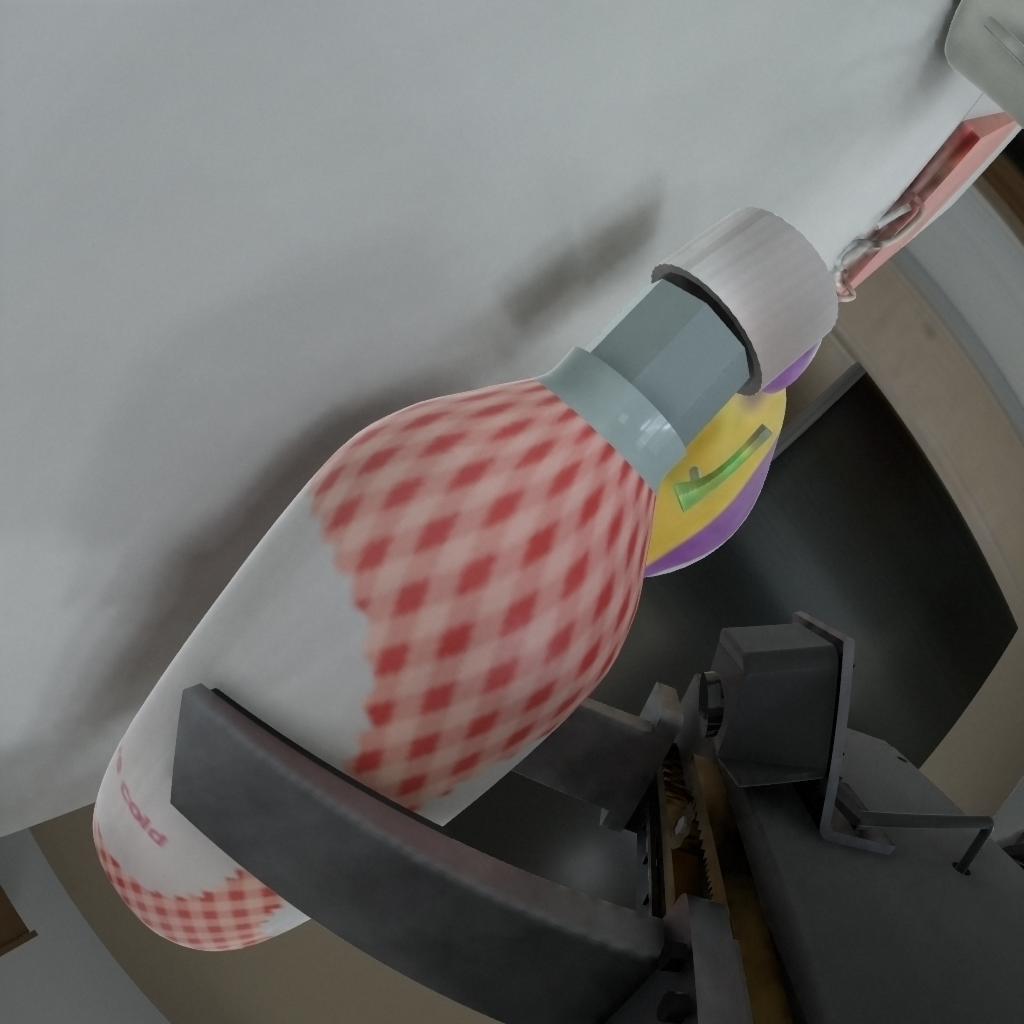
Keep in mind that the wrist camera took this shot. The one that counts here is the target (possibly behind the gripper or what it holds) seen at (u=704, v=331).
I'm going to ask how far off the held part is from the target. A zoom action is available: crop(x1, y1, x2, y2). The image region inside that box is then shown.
crop(250, 110, 800, 660)
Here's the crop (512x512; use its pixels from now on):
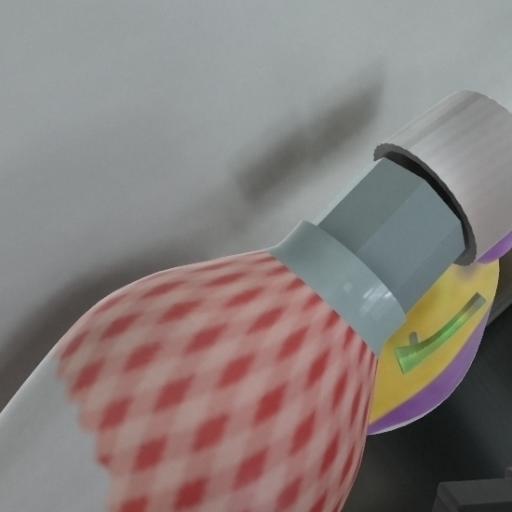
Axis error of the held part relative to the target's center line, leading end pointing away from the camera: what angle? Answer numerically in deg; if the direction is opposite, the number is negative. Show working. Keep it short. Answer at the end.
If it were straight, the held part would be seen about 68° from end-on
It's seen about 70° from end-on
Its rear end leans 70 - 68 = 2° farther from the camera, so its leading end points closer to the camera
Final answer: -2
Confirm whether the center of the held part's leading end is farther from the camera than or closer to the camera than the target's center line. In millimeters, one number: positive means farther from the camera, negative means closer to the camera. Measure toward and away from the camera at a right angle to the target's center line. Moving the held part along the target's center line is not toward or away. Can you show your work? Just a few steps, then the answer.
Leading end at x=416, y=204, target at x=423, y=205
Gap along the axis ≈ 2.5 mm
Pushed straight in, it lands at x=425, y=198
Its miss has a component of 6.6 px closer to the camera
Scale that way ≈ 1.85 px/mm
Offset = 6.6 / 1.85 = 3.6 mm
Final answer: -3.6
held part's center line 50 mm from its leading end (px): x=239, y=390
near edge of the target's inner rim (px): x=445, y=189
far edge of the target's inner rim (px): x=406, y=218
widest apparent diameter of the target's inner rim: 131 px
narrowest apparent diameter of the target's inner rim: 48 px
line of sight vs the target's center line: 68°
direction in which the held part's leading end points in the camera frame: [0.69, -0.71, -0.14]
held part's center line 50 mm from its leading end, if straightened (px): x=214, y=364
